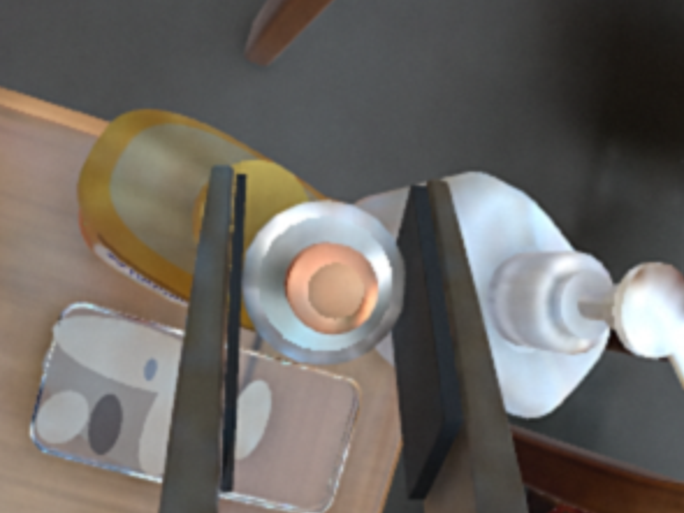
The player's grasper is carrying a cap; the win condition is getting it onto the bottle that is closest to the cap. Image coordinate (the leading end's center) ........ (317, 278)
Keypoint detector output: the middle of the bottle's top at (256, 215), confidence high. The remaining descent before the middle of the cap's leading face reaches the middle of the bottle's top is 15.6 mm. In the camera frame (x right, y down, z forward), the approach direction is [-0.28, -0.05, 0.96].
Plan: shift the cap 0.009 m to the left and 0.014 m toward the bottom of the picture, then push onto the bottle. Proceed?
No. That move goes the wrong way. Tilt the cap's rear end 11 degrees to the right and 2 degrees toward the top of the picture, pivoting on its leading end. Move the cap 0.009 m to the left and 0.014 m toward the top of the picture. Then guide it straight on.

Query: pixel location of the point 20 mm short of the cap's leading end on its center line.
(326, 284)

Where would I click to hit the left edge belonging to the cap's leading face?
(241, 277)

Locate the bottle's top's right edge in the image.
(311, 216)

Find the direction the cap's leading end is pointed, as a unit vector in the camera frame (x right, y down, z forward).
[-0.09, -0.09, 0.99]

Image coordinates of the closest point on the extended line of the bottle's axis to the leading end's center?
(272, 211)

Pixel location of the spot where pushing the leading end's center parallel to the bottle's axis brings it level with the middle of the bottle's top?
(297, 276)

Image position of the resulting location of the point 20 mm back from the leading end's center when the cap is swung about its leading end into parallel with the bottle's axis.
(347, 280)
